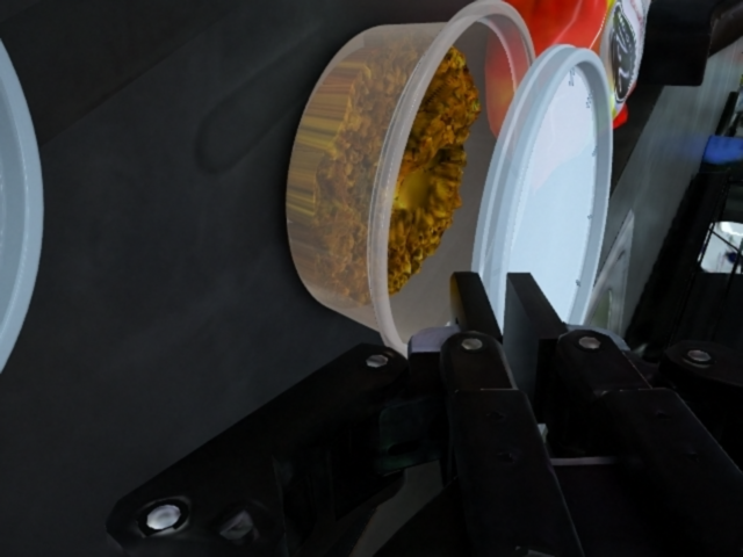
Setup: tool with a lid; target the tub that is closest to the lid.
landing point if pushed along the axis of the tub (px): [484, 223]

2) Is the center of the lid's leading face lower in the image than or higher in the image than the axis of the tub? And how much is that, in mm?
lower, 7.6 mm

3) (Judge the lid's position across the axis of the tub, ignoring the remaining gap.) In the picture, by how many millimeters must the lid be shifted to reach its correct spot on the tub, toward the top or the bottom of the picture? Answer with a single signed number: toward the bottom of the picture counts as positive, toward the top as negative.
-7.6 mm
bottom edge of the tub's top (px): [432, 368]

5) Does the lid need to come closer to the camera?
Yes.

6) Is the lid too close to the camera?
No.

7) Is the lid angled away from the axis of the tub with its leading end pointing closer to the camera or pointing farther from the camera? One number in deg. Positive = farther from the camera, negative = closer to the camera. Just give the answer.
1
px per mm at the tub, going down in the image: 3.1
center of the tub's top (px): [475, 197]
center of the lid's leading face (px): [542, 237]

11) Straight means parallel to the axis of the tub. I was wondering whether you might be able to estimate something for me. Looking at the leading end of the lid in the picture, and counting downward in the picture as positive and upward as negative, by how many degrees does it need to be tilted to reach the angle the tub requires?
-5°

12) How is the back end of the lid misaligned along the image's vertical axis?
Tilted up
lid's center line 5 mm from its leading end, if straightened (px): [557, 240]
